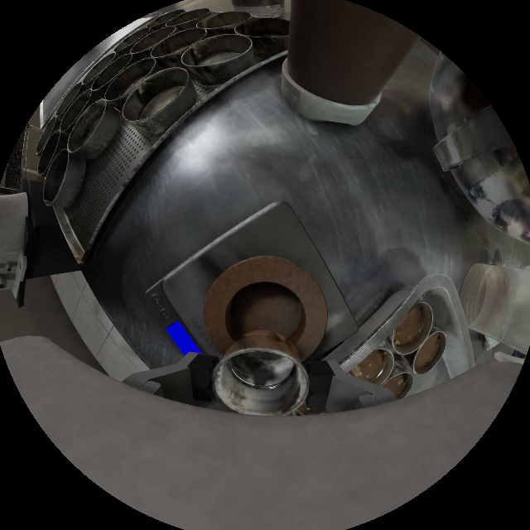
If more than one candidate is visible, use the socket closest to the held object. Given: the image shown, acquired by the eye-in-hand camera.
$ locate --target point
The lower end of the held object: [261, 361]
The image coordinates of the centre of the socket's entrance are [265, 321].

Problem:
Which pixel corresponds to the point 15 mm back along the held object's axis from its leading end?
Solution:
[260, 378]
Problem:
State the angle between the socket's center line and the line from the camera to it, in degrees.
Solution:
22.0
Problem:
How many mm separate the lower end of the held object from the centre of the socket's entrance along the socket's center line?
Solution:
5.8 mm
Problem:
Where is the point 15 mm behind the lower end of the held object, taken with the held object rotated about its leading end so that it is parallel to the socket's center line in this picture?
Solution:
[260, 378]
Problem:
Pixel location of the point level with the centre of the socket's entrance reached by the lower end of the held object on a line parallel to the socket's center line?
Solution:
[262, 355]
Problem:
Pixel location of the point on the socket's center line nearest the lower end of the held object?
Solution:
[264, 326]
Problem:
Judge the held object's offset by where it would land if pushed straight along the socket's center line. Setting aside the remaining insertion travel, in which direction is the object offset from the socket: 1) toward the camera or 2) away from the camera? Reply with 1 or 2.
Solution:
2
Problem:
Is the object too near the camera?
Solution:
No
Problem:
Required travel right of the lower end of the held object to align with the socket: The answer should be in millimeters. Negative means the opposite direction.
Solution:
0.0
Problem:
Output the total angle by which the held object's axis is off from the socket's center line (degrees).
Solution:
1.3
